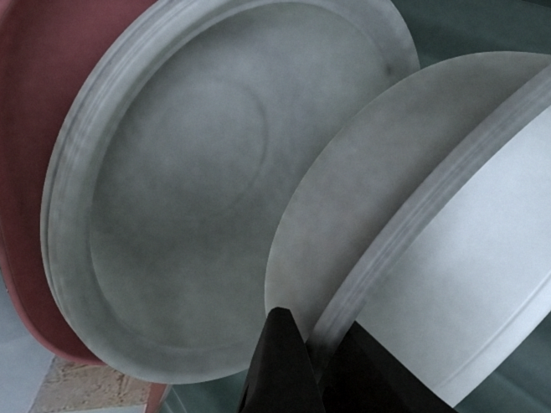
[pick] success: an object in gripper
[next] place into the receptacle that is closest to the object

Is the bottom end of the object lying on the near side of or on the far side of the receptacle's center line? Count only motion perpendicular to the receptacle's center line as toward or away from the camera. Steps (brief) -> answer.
Leading end at [380, 200], receptacle at [281, 205]
Gap along the axis ≈ 25.1 mm
Pushed straight in, it lands at [322, 167]
Its miss has a component of 14.5 px to the far side
Scale that way ≈ 2.01 px/mm
Offset = 14.5 / 2.01 = 7.2 mm
So: Far side
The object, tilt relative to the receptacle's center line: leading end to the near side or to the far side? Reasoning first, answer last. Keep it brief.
If it were straight, the object would be seen about 59° from end-on
It's seen about 62° from end-on
Its rear end leans 62 - 59 = 3° to the far side, so its leading end points to the near side
So: Near side
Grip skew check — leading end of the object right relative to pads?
No
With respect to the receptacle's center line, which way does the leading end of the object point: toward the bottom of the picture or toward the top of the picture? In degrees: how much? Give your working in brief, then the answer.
Leading end at [380, 200]
30 mm back along its center line: [458, 264]
If it were straight, that would be at [466, 250]
The difference has a component of 15.2 px toward the bottom of the picture
At about 3.85 px/mm, that's 15.2 / 3.85 = 3.9 mm
Its rear end leans asin(3.9 / 30) = 7° that way, so its leading end points toward the top of the picture
So: 7° up
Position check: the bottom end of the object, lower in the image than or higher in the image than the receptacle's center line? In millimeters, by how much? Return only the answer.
17.2 mm higher
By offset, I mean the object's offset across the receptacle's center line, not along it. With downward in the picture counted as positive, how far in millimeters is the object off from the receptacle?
-17.2 mm
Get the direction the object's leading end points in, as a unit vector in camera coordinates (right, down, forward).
[-0.61, -0.59, 0.52]
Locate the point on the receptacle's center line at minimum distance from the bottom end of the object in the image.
[337, 244]
